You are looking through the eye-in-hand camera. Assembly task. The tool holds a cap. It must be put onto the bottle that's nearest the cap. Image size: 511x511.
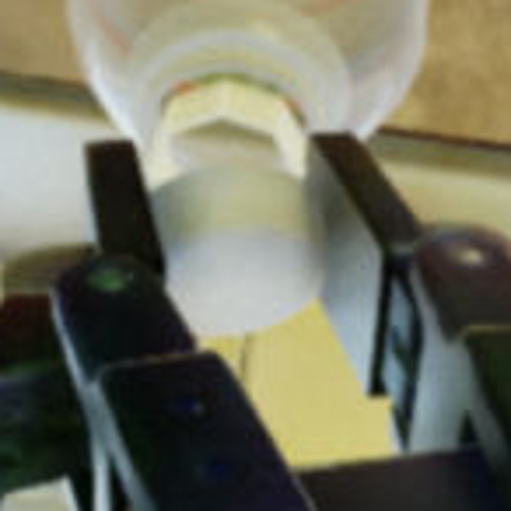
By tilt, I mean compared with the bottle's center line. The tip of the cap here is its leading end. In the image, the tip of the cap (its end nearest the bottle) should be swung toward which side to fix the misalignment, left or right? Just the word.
right
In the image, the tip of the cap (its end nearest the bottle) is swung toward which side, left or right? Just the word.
left
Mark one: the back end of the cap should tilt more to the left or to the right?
left
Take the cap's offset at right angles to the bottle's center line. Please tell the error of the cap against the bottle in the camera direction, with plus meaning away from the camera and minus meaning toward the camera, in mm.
+3.5 mm
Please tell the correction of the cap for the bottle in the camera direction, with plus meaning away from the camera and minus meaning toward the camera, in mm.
-3.5 mm
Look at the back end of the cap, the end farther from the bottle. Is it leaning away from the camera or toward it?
Away
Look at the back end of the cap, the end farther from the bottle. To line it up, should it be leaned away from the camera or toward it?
Toward it
